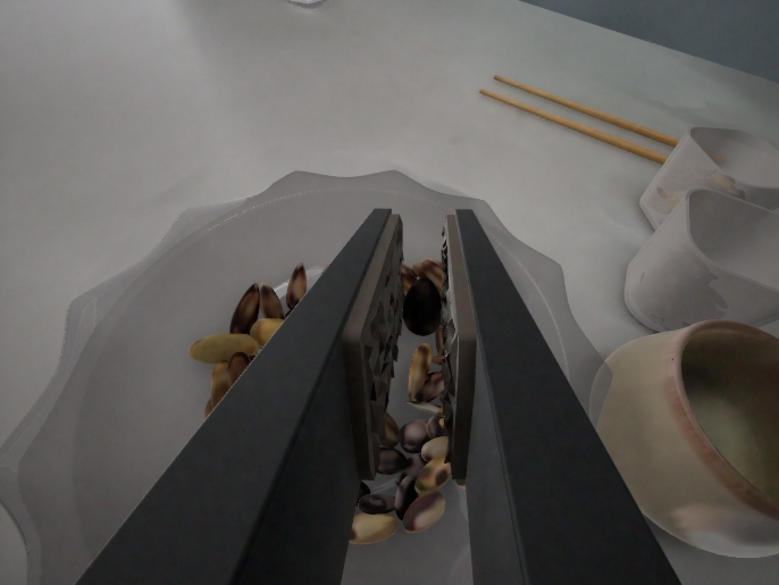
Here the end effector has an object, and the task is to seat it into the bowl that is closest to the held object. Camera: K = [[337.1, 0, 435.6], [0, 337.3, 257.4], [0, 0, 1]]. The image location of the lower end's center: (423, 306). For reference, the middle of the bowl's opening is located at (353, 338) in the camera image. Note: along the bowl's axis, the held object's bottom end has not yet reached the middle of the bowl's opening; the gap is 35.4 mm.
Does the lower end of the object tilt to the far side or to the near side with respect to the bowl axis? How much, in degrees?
24° to the far side

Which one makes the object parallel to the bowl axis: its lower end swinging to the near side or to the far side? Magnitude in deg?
24° to the near side

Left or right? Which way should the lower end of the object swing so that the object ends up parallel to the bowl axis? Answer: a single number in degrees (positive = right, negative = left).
-5

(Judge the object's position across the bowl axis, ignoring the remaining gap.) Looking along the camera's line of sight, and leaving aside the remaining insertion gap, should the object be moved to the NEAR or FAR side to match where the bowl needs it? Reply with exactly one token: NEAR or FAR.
FAR

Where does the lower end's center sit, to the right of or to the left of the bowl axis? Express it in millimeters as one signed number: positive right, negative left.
20.1

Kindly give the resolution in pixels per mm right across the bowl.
3.0

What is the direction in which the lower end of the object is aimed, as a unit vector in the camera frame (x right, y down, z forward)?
[-0.07, 0.23, 0.97]

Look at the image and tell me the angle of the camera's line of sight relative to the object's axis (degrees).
5

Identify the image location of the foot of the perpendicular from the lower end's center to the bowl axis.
(344, 281)

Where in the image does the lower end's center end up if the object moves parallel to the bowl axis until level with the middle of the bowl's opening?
(412, 357)

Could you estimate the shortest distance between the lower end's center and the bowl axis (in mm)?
21.4
